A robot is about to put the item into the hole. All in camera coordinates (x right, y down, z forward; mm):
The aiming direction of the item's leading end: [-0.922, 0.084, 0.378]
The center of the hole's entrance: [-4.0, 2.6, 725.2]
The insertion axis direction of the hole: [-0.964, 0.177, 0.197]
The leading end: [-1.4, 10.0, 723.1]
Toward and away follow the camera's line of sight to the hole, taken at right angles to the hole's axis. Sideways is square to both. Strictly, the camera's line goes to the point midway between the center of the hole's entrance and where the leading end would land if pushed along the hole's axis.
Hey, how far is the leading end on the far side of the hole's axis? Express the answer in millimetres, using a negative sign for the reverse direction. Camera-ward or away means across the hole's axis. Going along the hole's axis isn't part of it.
-2
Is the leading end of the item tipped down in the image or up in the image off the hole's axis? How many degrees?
Up, 5 degrees
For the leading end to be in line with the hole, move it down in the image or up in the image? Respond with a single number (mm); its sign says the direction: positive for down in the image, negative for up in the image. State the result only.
-8
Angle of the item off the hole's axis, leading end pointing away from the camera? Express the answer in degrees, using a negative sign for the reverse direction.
11
